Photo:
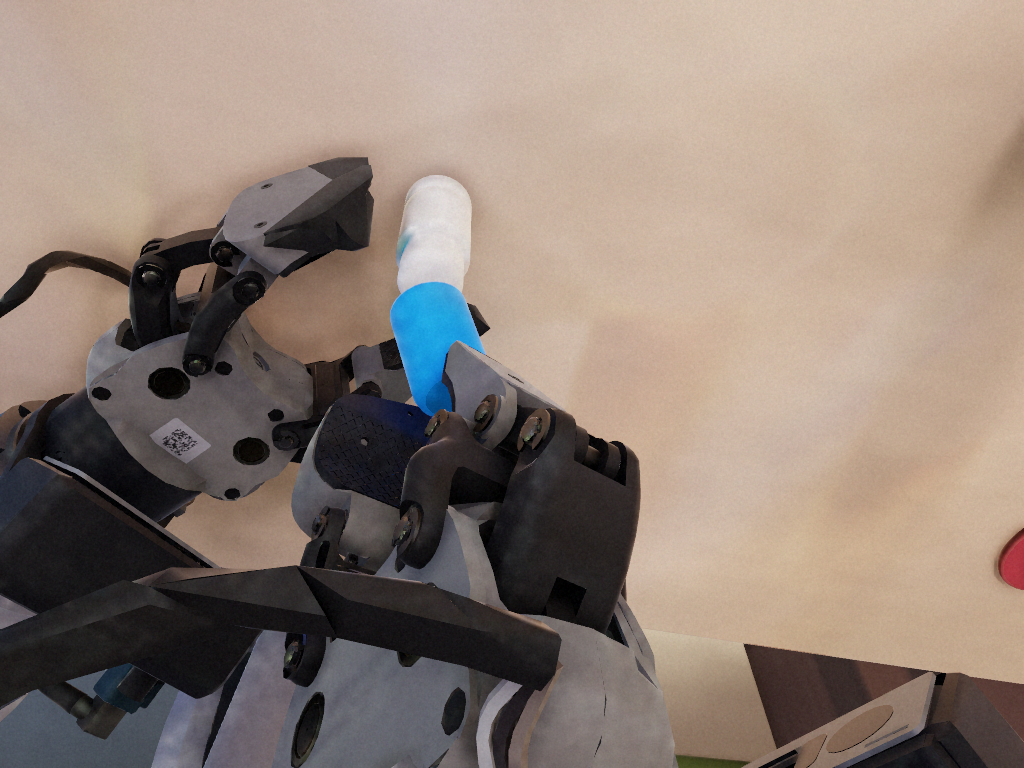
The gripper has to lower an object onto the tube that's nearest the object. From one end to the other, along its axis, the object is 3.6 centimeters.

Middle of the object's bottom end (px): (428, 311)
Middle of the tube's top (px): (430, 284)
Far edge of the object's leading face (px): (423, 339)
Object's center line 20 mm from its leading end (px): (443, 355)
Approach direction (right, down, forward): [-0.04, -0.64, 0.77]
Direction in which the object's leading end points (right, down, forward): [-0.30, -0.73, 0.61]
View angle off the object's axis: 44.3°
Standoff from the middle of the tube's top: 13.5 mm
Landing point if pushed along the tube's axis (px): (430, 288)
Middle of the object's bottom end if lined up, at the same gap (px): (427, 306)

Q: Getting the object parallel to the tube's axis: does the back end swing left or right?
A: Left

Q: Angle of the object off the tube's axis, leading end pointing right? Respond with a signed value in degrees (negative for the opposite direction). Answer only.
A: -16.9

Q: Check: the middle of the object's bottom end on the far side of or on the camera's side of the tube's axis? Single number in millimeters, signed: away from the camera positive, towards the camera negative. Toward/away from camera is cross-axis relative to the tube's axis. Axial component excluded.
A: 1.7

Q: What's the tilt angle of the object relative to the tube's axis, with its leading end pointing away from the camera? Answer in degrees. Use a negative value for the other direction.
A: -7.9

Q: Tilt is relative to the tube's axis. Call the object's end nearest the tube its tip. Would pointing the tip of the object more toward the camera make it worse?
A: Yes
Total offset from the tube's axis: 1.7 mm
